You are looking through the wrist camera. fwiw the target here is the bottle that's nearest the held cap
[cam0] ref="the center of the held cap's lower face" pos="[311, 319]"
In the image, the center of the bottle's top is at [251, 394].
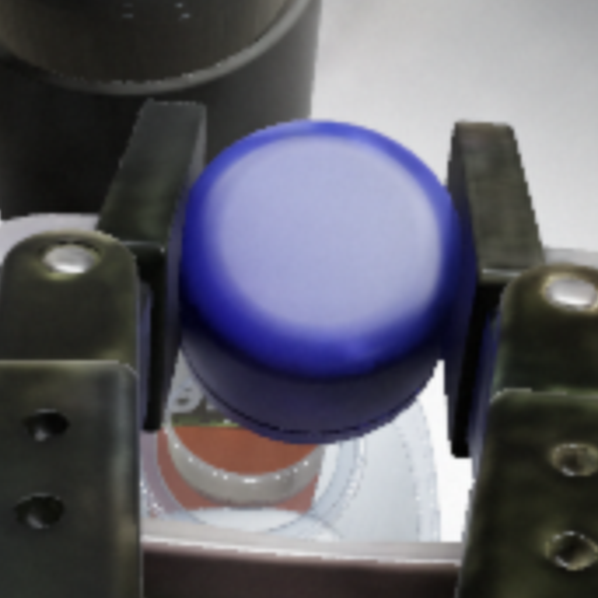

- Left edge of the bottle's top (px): [150, 382]
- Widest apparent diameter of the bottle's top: 202 px
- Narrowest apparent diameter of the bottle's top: 183 px
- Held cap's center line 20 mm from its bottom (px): [319, 242]
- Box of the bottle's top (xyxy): [150, 304, 351, 488]
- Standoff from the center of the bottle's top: 17.2 mm
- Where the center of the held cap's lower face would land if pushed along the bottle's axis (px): [303, 374]
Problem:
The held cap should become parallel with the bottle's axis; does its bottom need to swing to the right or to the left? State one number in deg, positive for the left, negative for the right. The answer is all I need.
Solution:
+1
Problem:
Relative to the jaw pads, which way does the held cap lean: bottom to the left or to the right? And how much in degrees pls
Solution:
0 degrees
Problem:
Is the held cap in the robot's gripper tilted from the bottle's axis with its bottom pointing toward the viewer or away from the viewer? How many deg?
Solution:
Away, 1 degree
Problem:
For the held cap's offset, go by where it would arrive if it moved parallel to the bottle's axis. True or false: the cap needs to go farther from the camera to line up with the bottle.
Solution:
False
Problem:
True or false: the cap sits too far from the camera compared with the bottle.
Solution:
True
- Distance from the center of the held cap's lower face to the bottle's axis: 7.1 mm
